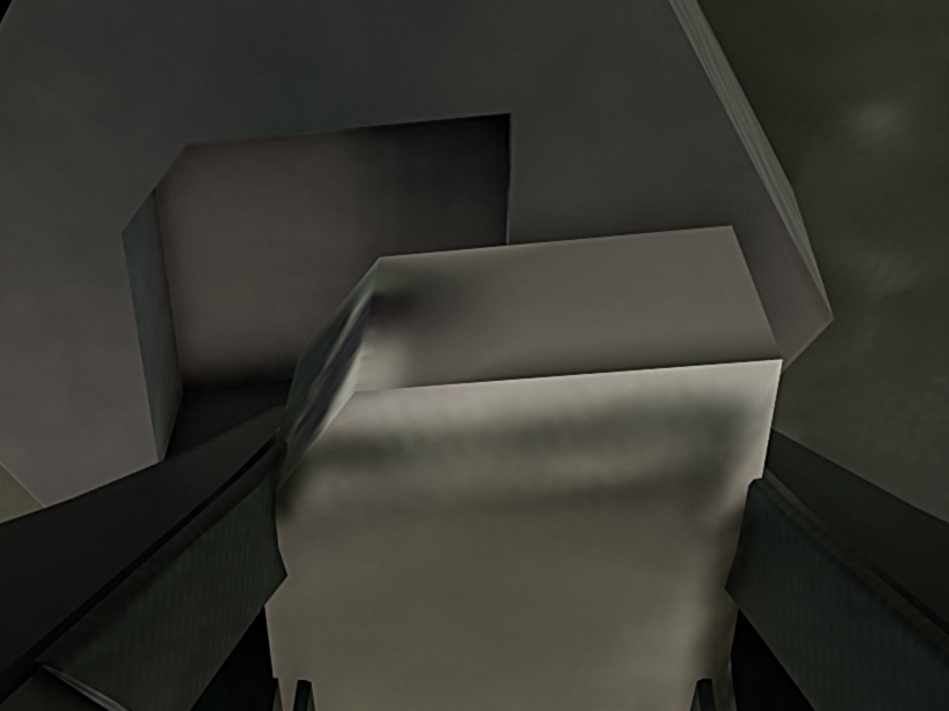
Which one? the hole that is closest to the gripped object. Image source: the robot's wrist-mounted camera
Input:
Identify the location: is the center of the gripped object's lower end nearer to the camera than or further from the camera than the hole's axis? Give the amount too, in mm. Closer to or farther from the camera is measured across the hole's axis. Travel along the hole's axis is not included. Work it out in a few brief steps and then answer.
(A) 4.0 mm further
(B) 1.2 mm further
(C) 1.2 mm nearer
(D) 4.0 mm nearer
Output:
Leading end at (499, 448), hole at (315, 313)
Gap along the axis ≈ 20.9 mm
Pushed straight in, it lands at (500, 297)
Its miss has a component of 34.2 px nearer to the camera
Scale that way ≈ 8.55 px/mm
Offset = 34.2 / 8.55 = 4.0 mm
Answer: D
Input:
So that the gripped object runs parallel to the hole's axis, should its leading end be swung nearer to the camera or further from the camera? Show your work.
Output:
If it were straight, the gripped object would be seen about 42° from end-on
It's seen about 33° from end-on
Its tail end leans 42 - 33 = 9° nearer to the camera, so its leading end points further from the camera
Answer: nearer
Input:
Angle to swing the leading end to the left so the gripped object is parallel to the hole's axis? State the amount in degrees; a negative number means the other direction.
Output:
+1
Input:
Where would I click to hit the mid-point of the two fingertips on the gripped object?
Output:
(500, 483)
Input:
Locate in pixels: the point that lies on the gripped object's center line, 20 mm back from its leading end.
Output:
(499, 609)
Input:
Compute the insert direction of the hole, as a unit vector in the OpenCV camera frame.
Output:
[0.09, -0.61, 0.79]
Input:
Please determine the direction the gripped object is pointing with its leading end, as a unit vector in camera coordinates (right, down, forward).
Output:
[0.09, -0.47, 0.88]
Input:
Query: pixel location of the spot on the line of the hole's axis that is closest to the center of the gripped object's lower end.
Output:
(287, 463)
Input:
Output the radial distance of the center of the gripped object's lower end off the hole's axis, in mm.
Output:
17.6 mm
